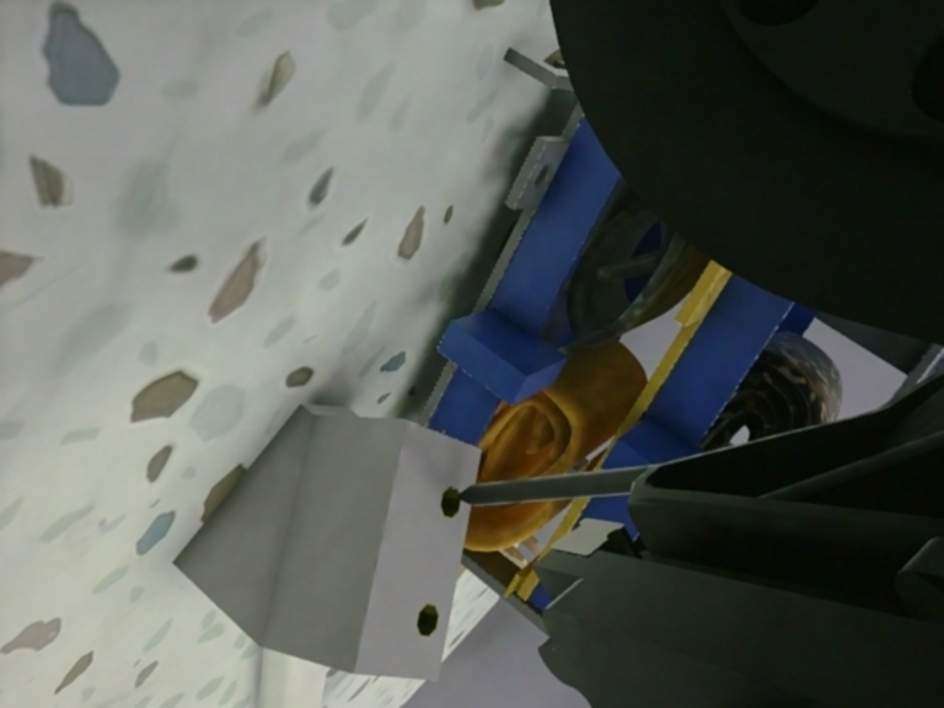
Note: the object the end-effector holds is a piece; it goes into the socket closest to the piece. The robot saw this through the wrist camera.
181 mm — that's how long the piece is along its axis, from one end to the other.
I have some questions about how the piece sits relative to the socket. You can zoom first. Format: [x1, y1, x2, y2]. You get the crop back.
[420, 400, 580, 560]
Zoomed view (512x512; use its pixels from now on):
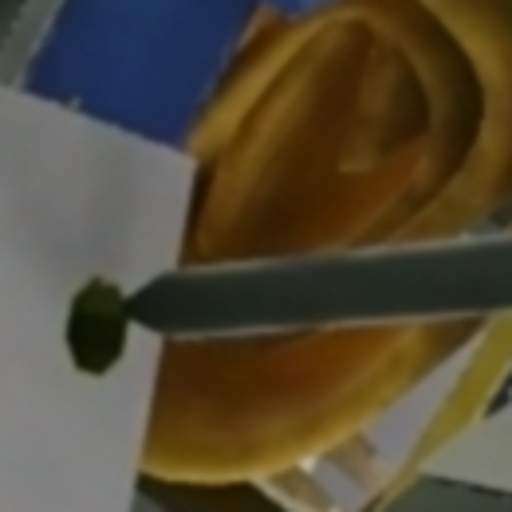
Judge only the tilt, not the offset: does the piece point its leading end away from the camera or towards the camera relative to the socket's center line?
away
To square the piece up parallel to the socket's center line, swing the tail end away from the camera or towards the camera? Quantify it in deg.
16° away
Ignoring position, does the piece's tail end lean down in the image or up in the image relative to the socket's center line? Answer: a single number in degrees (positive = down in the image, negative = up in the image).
-7
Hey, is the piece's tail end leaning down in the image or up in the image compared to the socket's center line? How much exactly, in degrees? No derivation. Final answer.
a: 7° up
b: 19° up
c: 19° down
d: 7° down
a
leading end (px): (128, 308)
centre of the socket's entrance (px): (97, 326)
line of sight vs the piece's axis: 35°
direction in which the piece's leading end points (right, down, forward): [-0.58, 0.17, 0.79]
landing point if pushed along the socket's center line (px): (98, 305)
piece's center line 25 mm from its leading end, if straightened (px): (341, 332)
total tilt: 17°
